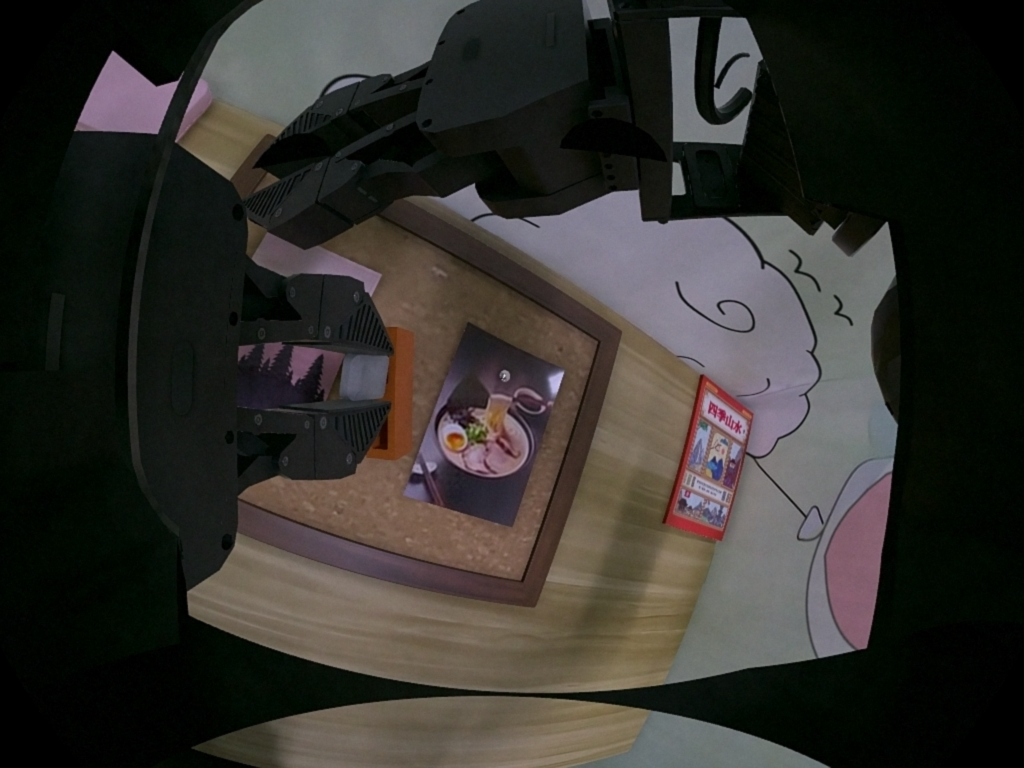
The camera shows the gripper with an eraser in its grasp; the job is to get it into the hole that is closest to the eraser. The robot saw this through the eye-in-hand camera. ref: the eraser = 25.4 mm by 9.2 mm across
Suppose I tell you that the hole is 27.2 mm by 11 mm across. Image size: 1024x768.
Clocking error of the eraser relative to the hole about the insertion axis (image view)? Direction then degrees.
CW 7.8 deg
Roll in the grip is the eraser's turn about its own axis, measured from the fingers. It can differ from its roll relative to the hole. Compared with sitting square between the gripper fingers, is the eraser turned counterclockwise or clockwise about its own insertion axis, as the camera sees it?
Clockwise
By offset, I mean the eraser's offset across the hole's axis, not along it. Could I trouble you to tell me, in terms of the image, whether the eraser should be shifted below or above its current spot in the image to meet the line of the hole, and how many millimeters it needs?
Above, 8.8 mm
